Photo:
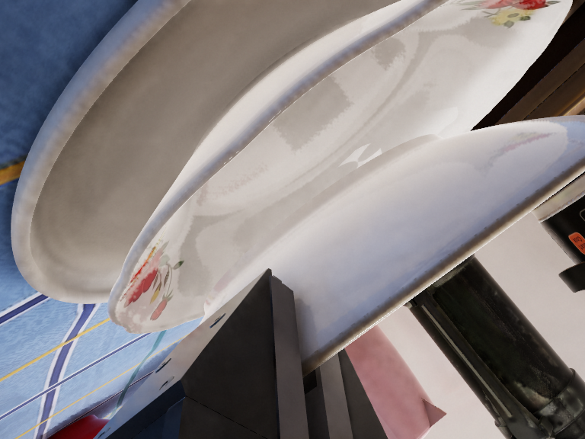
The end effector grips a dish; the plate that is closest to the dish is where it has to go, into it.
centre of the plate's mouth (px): (349, 182)
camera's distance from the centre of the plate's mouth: 19.6 cm
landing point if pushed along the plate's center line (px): (308, 206)
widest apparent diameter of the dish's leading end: 294 px
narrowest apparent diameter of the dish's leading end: 53 px
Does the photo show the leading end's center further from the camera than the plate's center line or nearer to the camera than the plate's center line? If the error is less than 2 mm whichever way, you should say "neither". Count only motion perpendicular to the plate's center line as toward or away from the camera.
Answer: nearer
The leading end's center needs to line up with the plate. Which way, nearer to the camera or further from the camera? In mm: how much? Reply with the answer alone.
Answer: further, 9 mm
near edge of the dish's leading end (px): (298, 207)
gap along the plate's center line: 10 mm
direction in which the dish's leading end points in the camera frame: [-0.57, -0.79, 0.22]
